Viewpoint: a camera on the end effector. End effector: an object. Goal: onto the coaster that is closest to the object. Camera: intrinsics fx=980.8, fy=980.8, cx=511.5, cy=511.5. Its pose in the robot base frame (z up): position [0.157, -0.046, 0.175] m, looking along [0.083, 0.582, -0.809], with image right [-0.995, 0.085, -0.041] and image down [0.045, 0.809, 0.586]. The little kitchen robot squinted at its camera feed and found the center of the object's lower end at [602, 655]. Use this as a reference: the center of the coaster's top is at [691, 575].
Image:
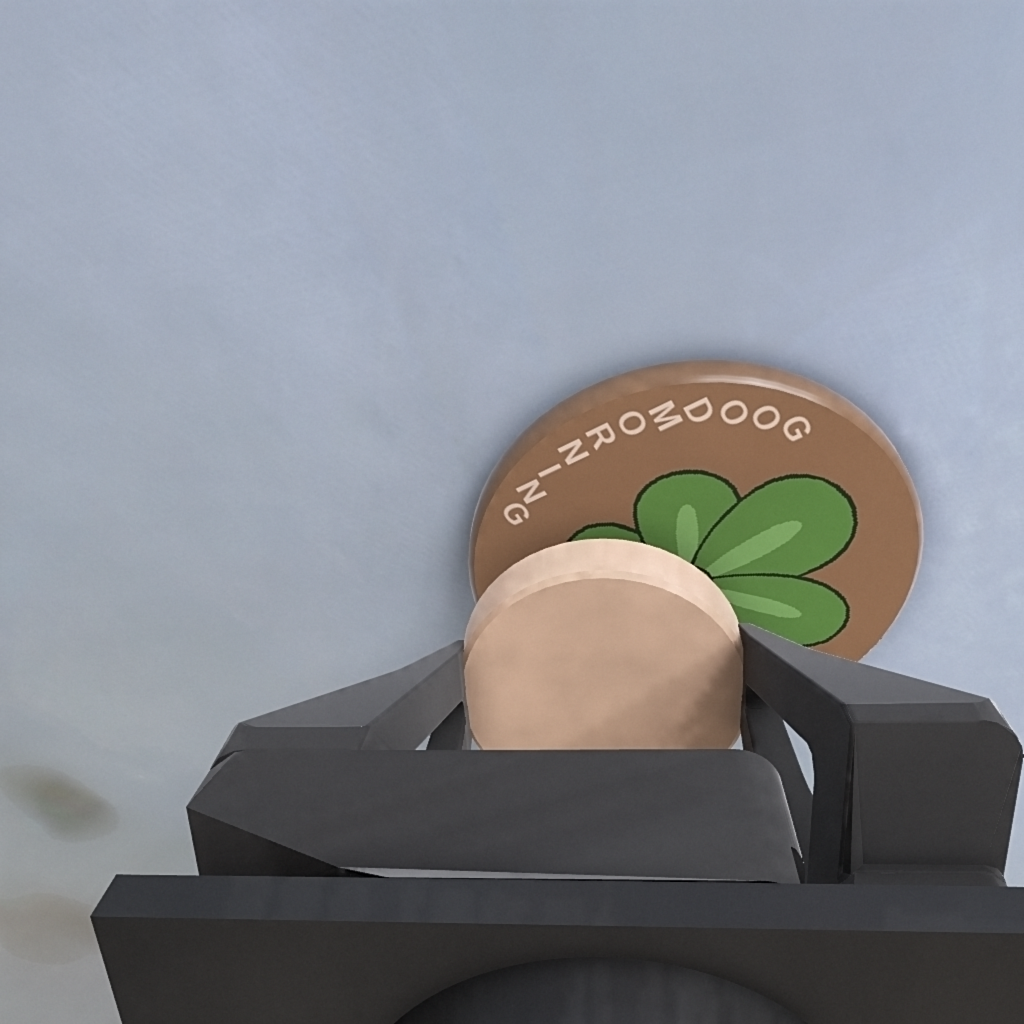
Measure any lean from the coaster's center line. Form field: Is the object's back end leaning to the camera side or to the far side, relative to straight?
The back end leans 8° to the camera side.

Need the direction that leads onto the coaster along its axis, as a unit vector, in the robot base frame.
[0.00, 0.00, -1.00]

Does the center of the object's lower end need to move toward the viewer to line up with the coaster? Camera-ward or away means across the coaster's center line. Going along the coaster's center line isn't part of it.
yes

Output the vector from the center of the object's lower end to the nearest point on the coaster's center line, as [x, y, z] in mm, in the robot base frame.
[-20.3, -3.9, 0.0]

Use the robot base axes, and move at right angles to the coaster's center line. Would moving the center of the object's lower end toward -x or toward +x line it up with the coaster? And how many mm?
20.3 mm -x

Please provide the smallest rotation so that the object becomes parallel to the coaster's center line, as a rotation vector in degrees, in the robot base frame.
[-8, -1, 0]
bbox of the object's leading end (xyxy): [464, 535, 742, 760]
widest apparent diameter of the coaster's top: 455 px
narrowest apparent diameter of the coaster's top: 346 px
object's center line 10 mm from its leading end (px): [602, 685]
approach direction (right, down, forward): [0.04, -0.59, 0.81]
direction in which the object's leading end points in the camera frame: [0.07, -0.47, 0.88]
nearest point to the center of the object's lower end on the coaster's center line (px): [702, 638]
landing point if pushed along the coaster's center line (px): [599, 592]
